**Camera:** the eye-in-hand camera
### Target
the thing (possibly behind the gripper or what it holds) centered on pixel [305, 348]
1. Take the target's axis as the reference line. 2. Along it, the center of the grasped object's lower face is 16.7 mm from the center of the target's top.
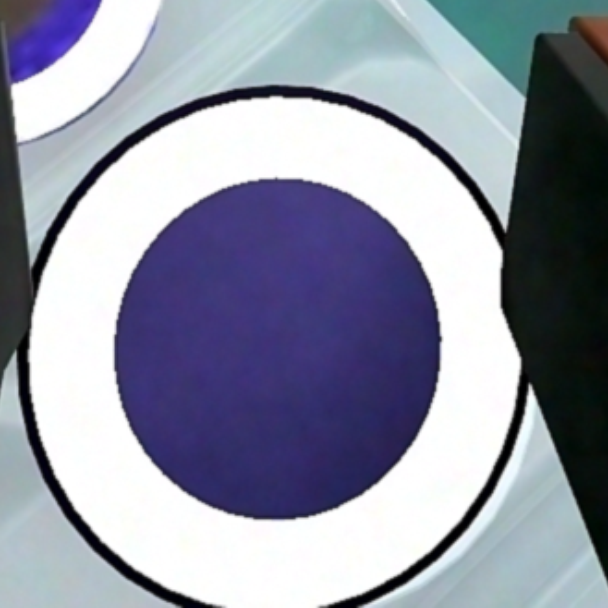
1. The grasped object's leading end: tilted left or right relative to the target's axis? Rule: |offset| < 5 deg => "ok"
left
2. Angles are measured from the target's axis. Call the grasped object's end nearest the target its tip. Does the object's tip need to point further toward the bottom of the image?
Yes
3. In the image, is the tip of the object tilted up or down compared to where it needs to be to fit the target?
up
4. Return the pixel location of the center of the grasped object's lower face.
(278, 337)
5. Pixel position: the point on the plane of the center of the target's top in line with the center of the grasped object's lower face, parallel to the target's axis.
(301, 346)
